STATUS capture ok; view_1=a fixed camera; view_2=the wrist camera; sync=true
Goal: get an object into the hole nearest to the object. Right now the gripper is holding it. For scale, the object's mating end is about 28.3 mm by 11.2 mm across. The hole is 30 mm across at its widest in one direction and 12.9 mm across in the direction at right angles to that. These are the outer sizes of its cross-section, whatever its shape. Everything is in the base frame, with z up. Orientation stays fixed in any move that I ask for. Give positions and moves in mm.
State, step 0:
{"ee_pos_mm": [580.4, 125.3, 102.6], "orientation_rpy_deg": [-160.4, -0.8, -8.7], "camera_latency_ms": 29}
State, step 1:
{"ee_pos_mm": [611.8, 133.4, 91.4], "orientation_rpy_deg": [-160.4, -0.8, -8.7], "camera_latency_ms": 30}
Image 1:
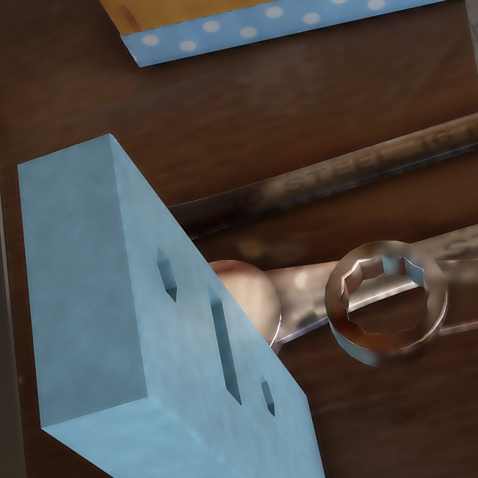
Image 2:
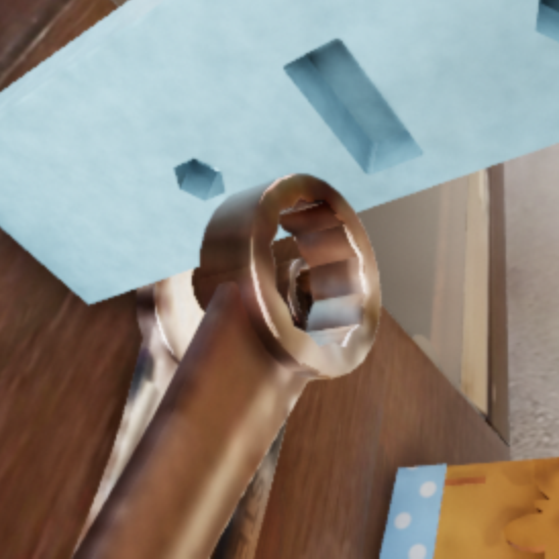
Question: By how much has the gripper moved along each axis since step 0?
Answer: [31.4, 8.1, -11.2]
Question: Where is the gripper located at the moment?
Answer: [611.8, 133.4, 91.4]
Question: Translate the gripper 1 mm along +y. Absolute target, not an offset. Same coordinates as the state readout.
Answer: [611.8, 134.4, 91.4]
